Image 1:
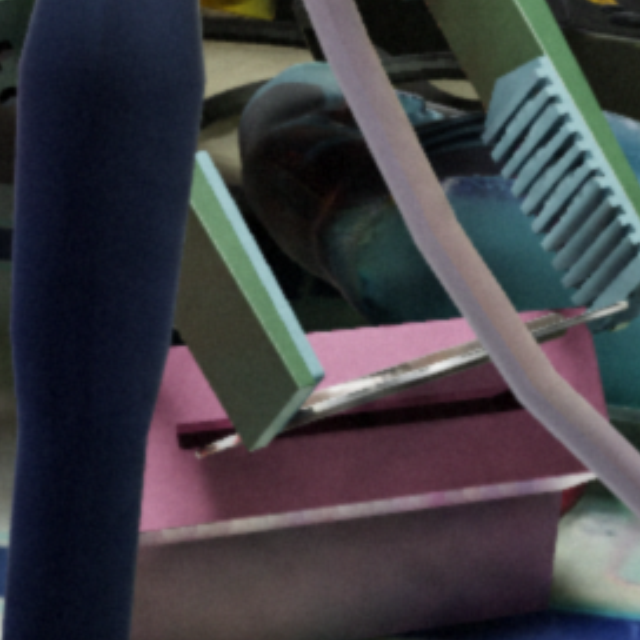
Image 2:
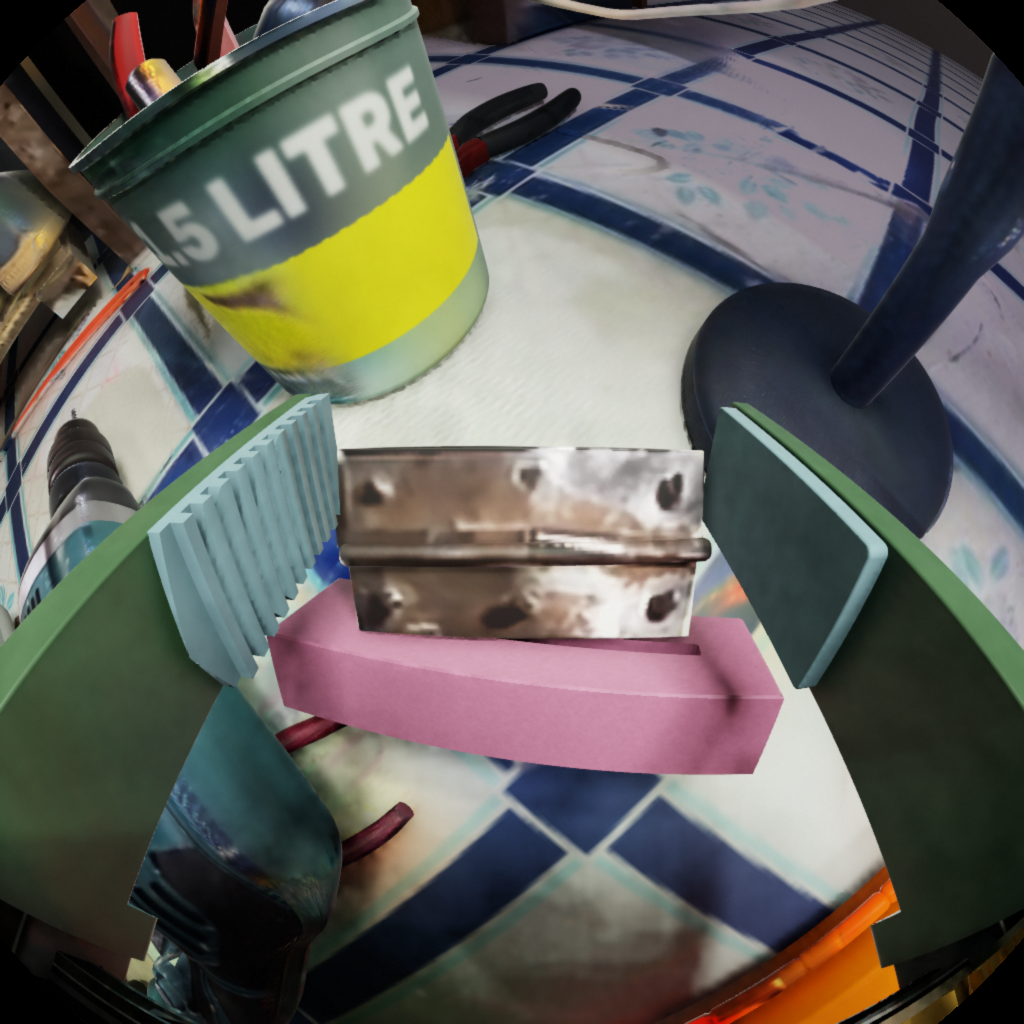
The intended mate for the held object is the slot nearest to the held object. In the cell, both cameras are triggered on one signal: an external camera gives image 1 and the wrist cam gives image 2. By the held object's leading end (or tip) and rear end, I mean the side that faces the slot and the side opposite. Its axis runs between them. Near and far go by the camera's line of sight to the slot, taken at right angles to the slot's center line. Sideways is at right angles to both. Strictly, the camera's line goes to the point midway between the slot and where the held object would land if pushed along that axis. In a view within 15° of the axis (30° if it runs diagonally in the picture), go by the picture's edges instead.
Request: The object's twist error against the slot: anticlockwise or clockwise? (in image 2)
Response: The twist error is anticlockwise.
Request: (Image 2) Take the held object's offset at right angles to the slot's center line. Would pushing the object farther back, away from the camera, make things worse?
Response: No
